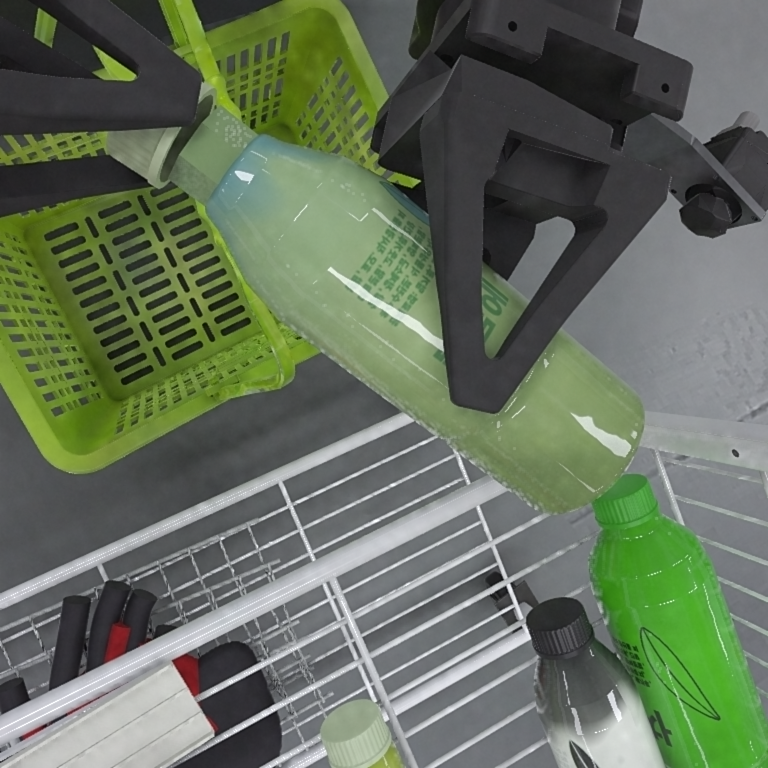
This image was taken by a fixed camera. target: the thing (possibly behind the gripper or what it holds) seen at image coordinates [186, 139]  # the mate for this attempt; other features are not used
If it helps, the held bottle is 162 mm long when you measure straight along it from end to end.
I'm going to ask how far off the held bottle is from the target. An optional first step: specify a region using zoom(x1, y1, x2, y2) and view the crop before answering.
zoom(40, 0, 490, 450)
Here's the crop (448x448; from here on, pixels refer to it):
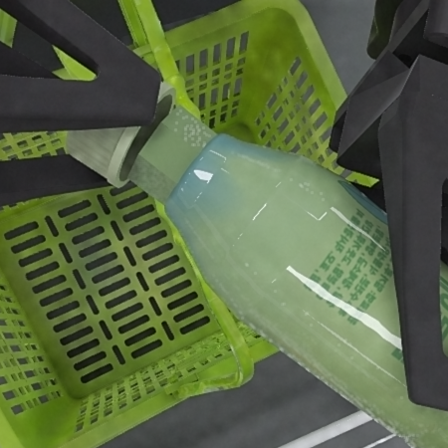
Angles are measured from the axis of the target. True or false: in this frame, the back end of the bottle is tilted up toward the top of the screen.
False
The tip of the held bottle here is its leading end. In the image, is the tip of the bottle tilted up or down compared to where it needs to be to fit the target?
up
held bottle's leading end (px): [155, 142]
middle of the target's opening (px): [145, 138]
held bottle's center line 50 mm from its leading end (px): [294, 252]
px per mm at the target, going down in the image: 3.6
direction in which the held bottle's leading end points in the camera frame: [-0.77, -0.58, -0.26]
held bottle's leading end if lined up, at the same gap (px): [154, 144]
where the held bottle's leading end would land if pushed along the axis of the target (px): [146, 136]
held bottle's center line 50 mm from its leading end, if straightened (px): [302, 241]
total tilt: 5°
